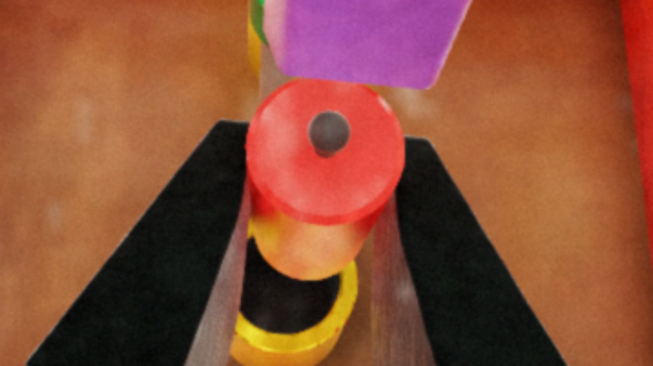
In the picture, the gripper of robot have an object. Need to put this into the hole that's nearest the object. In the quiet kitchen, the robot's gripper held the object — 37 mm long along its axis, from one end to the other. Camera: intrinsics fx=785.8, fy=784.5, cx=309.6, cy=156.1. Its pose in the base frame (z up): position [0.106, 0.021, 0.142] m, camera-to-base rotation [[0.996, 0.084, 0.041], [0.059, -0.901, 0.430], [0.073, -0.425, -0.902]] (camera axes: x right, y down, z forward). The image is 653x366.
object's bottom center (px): (308, 225)
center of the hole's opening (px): (284, 278)
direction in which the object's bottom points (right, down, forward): [-0.05, 0.30, 0.95]
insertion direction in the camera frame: [-0.07, 0.43, 0.90]
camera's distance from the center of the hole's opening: 10.8 cm
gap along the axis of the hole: 11 mm
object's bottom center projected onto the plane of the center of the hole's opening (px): (303, 252)
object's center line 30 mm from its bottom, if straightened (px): (332, 111)
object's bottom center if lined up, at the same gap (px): (288, 253)
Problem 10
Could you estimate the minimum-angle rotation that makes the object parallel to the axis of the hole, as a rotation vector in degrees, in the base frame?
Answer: [-8, 1, 0]
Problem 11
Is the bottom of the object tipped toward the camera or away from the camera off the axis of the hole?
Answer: away
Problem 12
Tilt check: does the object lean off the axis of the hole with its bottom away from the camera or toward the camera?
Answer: away
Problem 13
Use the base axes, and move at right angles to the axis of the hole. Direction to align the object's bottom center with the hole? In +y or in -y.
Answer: -y
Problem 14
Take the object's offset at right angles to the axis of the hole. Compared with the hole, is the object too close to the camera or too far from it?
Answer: Too far
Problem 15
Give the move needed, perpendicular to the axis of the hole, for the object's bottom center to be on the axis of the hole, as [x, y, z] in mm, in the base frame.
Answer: [-2.3, -3.9, 0.0]
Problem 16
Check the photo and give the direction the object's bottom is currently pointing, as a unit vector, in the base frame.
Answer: [0.02, 0.13, -0.99]
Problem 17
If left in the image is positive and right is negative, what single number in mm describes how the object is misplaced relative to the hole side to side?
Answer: -2 mm
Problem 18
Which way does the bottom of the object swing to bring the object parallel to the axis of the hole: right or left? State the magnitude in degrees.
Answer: left, 0.1 degrees
